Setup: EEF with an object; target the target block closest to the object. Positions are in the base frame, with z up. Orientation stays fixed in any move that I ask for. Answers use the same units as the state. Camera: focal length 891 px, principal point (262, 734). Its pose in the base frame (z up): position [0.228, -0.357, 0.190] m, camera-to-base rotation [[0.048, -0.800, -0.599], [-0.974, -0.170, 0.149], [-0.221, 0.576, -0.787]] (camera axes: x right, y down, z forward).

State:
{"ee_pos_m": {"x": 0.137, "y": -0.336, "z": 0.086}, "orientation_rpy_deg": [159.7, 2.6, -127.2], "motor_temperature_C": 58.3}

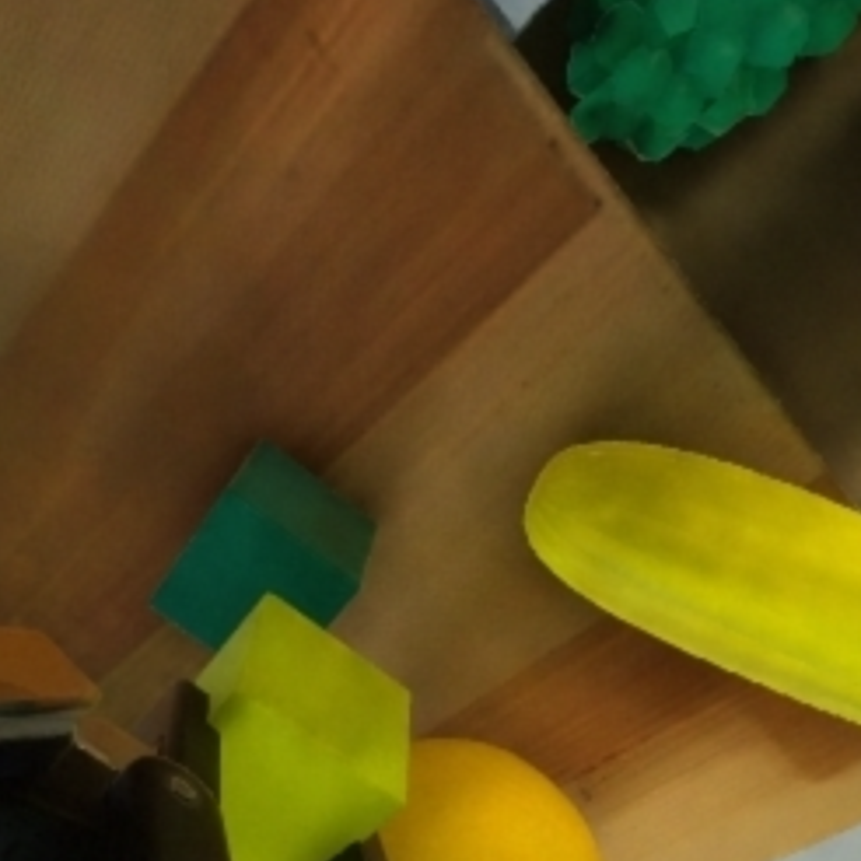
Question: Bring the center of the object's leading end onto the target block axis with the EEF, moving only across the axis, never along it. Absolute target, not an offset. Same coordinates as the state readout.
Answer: {"x": 0.145, "y": -0.324, "z": 0.086}
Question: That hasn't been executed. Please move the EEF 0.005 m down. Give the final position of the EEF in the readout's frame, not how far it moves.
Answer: {"x": 0.137, "y": -0.336, "z": 0.081}
